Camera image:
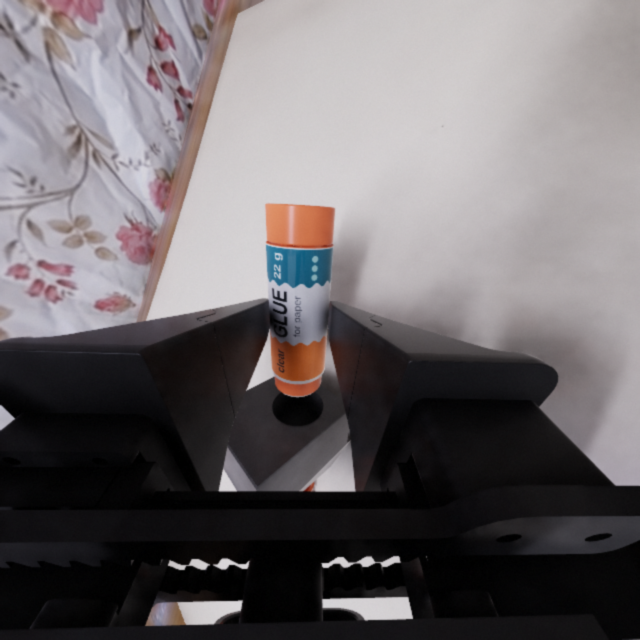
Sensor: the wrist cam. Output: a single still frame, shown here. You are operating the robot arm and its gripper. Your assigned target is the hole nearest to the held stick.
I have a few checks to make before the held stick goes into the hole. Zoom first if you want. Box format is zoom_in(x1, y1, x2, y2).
zoom_in(140, 170, 470, 500)
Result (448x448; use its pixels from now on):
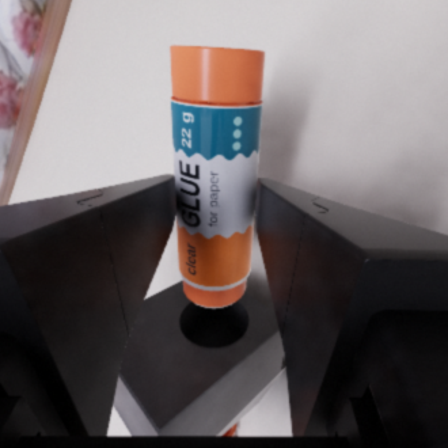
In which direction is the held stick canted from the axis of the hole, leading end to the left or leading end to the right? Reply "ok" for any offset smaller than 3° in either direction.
ok
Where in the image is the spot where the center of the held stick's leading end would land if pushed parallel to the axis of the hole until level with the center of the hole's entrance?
(214, 315)
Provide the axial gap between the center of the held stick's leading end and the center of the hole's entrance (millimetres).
14.4 mm
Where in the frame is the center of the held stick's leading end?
(214, 289)
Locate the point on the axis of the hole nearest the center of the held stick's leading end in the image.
(215, 292)
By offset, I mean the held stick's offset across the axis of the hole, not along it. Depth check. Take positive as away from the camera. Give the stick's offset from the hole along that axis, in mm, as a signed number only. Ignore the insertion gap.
+2.0
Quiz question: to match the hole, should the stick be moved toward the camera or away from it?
Toward it
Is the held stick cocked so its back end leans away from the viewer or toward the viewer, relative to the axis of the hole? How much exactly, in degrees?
0°
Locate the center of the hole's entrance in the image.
(214, 318)
